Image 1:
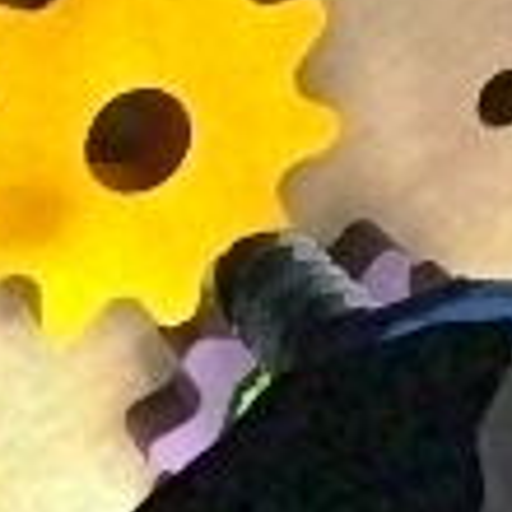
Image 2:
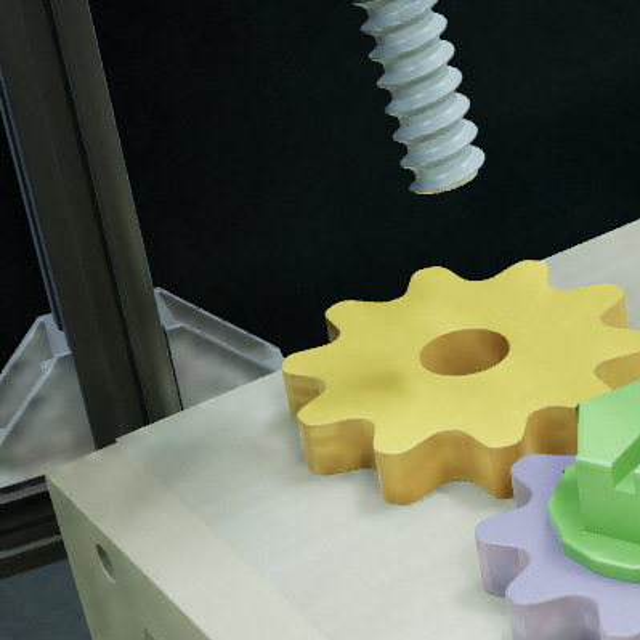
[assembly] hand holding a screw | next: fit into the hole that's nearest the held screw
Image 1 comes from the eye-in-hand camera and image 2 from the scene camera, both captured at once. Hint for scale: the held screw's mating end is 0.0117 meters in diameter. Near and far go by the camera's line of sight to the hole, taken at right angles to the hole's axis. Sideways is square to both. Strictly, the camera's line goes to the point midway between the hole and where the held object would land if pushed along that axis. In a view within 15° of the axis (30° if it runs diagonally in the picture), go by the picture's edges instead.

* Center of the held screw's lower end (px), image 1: [261, 280]
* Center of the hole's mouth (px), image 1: [139, 142]
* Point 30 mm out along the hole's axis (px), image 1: [251, 260]
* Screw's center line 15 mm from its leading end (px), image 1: [315, 339]
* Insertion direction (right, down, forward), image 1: [-0.38, -0.46, 0.80]
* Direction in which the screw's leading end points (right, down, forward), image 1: [-0.25, -0.35, 0.90]
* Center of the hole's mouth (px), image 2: [464, 351]
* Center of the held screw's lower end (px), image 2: [447, 183]
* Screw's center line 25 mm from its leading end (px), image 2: [399, 15]
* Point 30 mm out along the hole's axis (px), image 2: [435, 170]
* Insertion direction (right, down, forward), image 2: [0.11, 0.85, 0.52]
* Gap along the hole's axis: 29 mm
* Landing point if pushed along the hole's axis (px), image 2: [475, 360]
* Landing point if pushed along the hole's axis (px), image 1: [151, 162]

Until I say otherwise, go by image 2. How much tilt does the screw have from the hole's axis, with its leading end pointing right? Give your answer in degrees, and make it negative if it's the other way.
+7

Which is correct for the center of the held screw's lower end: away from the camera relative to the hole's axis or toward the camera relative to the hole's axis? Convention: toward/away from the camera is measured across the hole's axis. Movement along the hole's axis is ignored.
Toward

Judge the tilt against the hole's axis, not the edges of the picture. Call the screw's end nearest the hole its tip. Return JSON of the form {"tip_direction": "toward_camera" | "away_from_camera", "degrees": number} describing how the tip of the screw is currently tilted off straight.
{"tip_direction": "toward_camera", "degrees": 9}

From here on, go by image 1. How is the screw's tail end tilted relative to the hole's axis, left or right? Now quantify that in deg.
Left, 1°
